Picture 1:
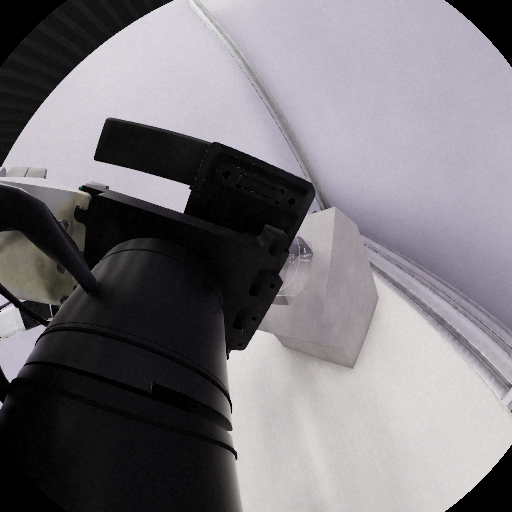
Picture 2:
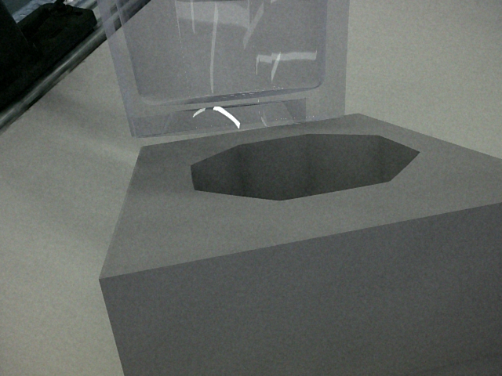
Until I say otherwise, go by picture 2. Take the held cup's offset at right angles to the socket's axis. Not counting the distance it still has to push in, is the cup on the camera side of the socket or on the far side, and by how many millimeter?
On the camera side, 5.8 mm.

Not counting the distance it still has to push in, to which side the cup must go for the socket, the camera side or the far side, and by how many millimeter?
To the far side, 5.8 mm.

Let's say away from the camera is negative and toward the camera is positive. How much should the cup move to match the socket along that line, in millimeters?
-5.8 mm

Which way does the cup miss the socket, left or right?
left

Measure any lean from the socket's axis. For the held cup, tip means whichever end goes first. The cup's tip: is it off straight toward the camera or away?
Toward, by 9°.

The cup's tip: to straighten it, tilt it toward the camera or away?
Away, by 9°.
